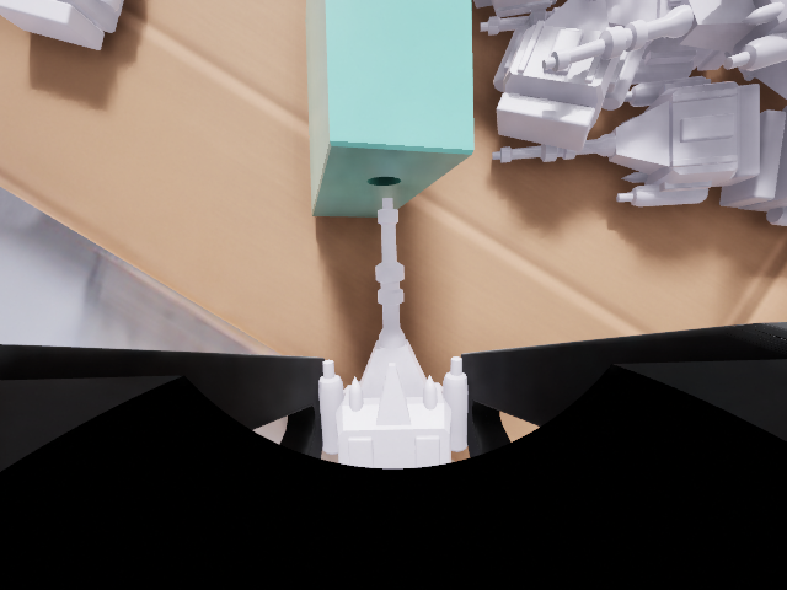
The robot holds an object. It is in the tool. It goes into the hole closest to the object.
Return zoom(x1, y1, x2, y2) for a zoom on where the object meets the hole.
zoom(300, 140, 510, 350)
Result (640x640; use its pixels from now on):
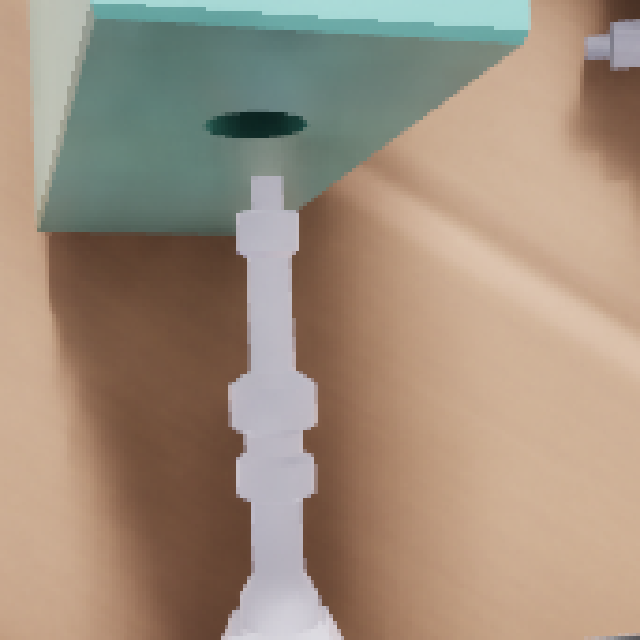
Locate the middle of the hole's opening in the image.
(255, 125)
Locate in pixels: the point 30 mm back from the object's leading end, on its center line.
(279, 589)
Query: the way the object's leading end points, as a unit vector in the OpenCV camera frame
[-0.03, -0.98, -0.22]
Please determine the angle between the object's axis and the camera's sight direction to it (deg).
88 degrees
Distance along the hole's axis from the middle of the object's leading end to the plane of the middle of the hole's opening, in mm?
2.0 mm
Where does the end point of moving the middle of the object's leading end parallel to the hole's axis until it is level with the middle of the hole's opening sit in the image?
(265, 147)
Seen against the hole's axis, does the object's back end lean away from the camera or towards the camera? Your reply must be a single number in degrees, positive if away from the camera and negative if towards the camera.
11
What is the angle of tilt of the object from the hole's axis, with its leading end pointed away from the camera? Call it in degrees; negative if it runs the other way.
-11
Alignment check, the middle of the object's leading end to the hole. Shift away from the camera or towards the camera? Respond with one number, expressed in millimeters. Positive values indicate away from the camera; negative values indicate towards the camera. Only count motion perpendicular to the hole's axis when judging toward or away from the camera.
-5.7
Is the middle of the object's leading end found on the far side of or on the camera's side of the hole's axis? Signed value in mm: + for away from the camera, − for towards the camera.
5.7
